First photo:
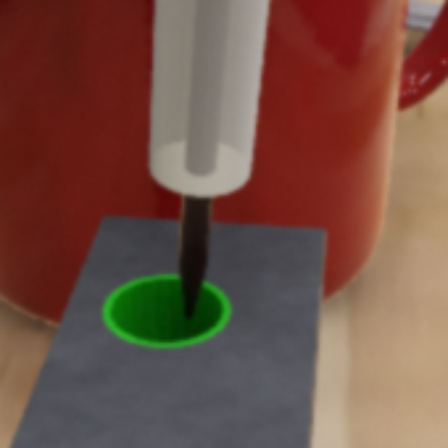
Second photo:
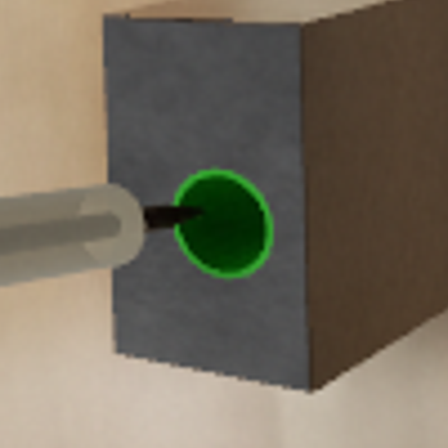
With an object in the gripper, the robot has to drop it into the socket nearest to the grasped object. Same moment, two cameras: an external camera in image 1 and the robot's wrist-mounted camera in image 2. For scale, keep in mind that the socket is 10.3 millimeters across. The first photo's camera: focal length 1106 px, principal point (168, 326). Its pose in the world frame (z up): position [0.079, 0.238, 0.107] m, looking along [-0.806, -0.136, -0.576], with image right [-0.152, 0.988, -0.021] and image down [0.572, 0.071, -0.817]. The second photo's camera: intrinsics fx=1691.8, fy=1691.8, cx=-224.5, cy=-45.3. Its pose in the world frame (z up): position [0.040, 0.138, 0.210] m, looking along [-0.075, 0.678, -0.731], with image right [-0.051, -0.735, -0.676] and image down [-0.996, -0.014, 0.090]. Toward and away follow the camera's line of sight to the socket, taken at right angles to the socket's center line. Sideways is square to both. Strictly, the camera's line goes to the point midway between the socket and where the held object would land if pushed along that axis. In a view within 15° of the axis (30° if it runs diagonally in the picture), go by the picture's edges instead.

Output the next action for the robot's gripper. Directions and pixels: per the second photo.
Tilt the object's back end 8 degrees down in the image, pivoting on its leading end. Move the object 2.0 mm down in the image and 1.5 mm toward the camera. Then guide it straight in.
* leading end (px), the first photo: (188, 316)
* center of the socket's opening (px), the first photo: (166, 309)
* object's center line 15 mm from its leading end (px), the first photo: (199, 177)
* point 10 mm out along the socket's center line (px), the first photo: (164, 213)
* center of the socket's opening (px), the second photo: (221, 223)
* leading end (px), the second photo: (201, 211)
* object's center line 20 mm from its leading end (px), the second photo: (86, 228)
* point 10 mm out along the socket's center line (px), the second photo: (173, 244)
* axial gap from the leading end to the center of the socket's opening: 0.2 mm
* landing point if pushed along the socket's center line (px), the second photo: (202, 210)
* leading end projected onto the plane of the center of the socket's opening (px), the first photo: (189, 318)

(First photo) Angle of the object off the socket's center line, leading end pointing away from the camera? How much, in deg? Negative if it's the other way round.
+7

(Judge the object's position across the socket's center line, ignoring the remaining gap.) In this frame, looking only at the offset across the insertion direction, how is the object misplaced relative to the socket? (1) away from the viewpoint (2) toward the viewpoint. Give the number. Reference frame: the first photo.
2

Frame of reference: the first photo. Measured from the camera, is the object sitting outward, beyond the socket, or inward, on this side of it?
Inward
